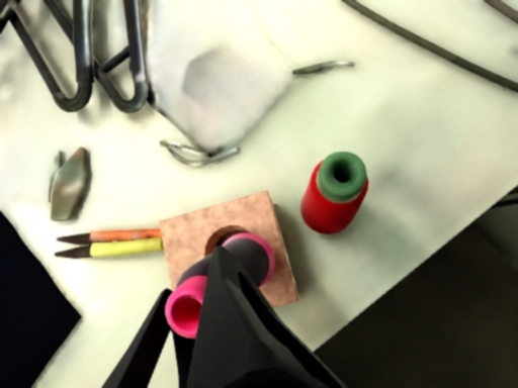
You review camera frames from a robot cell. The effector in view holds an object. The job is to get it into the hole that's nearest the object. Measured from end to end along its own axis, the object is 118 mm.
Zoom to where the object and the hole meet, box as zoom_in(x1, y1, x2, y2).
zoom_in(120, 148, 360, 388)
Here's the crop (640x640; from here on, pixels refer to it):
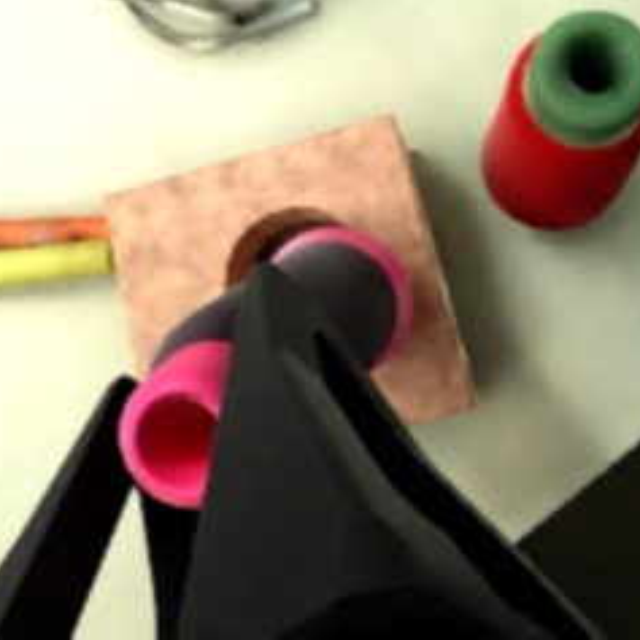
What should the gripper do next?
Tilt the object's rear end 3 degrees right and 12 degrees up in the image, pivoting on its leading end. Shift the object 13 mm left and 7 mm up in the image. Then guide it straight in.
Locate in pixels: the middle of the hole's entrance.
(297, 278)
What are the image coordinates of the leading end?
(336, 301)
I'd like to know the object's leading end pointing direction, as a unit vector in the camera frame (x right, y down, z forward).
[0.17, 0.02, 0.99]
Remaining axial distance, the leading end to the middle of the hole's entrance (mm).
Can't tell exactly from nearly end-on: about 1 to 28 mm. A side view would help.
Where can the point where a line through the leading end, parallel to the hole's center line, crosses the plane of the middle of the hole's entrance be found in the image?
(344, 303)
